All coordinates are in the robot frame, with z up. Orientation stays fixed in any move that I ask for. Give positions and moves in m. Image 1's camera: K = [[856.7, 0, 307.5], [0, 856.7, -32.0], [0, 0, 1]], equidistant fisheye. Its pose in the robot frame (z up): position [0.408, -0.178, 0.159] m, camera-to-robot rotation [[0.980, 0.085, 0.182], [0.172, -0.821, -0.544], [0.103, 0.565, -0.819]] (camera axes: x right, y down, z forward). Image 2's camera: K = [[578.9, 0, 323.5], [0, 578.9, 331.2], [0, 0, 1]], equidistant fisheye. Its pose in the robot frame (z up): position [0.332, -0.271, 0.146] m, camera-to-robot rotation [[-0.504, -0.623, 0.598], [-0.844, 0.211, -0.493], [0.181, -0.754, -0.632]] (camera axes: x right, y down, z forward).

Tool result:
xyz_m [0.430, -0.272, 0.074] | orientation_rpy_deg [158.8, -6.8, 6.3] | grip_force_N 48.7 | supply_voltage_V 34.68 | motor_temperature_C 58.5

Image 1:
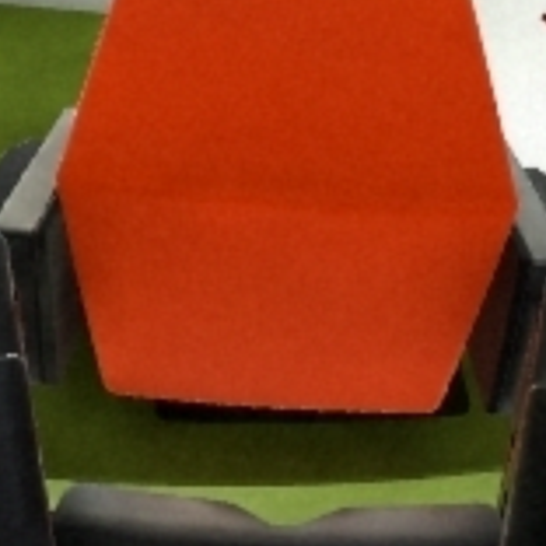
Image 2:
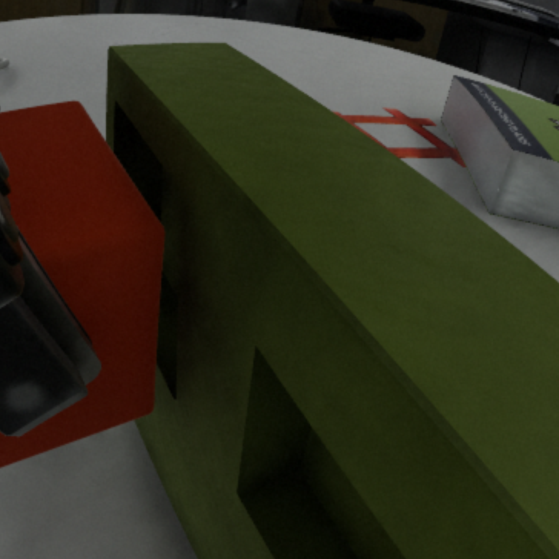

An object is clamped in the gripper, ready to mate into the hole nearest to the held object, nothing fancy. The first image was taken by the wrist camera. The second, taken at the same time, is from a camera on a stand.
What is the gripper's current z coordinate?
0.074
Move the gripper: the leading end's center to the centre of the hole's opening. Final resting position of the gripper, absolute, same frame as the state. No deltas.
[0.436, -0.279, 0.072]
